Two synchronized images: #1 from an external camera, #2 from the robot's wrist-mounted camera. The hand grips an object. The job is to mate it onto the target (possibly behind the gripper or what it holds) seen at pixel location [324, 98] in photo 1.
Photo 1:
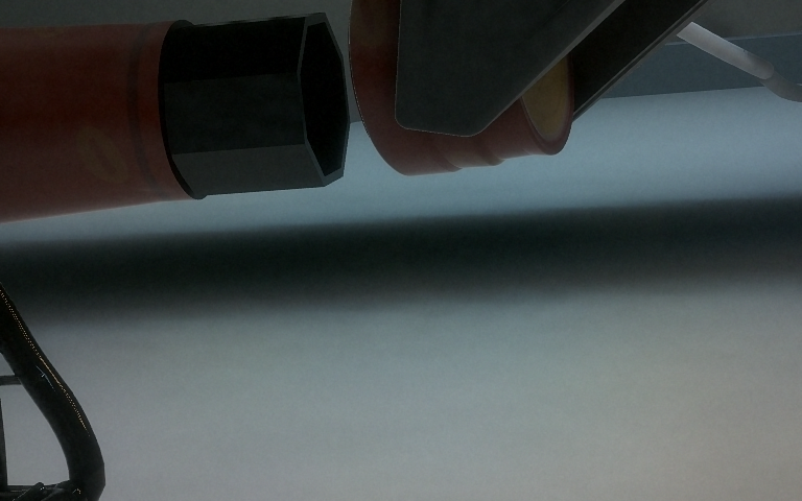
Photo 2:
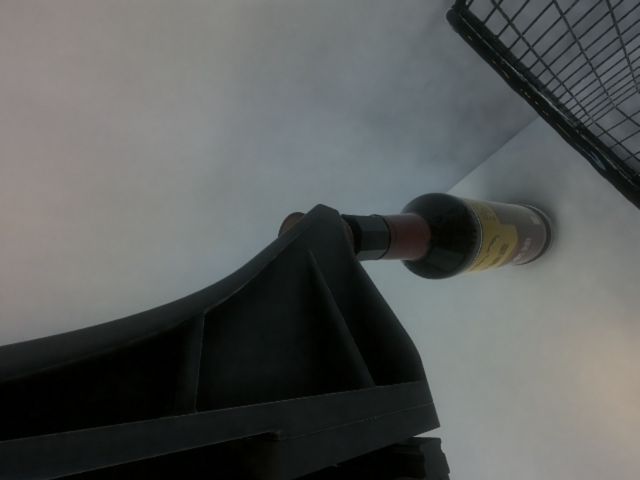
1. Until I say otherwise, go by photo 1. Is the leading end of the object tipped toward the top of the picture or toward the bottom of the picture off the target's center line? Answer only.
Down
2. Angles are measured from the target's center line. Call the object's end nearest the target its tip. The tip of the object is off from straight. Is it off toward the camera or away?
away
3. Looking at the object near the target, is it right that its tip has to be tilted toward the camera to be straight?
Yes
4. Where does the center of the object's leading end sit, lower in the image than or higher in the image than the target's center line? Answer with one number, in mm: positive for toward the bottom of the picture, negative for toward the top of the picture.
-3.2
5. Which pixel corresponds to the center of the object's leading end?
[384, 71]
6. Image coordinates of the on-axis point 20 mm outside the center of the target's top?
[455, 87]
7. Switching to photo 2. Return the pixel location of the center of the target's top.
[345, 237]
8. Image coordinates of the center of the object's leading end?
[332, 244]
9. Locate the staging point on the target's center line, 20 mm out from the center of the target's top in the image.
[315, 238]
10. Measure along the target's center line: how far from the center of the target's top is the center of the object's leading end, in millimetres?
9.1 mm
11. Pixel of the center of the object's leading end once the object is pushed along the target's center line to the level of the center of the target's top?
[346, 244]
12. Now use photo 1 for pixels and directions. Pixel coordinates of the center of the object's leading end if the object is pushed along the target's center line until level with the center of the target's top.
[326, 76]
